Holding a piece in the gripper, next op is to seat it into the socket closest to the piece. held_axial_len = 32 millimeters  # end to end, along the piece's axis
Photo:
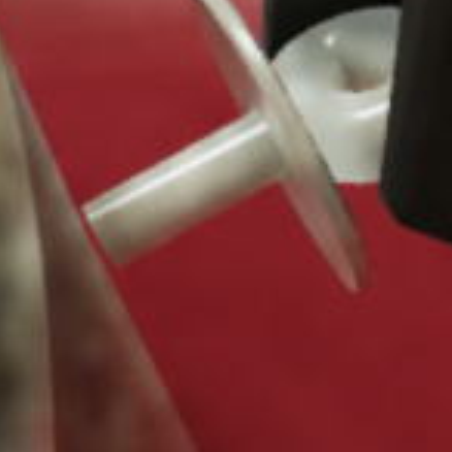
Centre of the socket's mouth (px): x=106, y=284
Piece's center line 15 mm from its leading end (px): x=269, y=143
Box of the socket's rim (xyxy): [89, 247, 123, 322]
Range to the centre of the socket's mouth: 10.7 cm
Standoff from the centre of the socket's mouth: 1.0 mm
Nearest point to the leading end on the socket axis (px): x=118, y=279
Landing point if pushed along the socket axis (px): x=88, y=242
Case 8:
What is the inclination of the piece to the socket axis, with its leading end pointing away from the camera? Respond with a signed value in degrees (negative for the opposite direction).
2.9
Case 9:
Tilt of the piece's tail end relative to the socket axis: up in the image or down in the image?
Up
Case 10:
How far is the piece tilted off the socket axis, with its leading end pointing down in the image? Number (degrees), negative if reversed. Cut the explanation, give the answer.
4.5
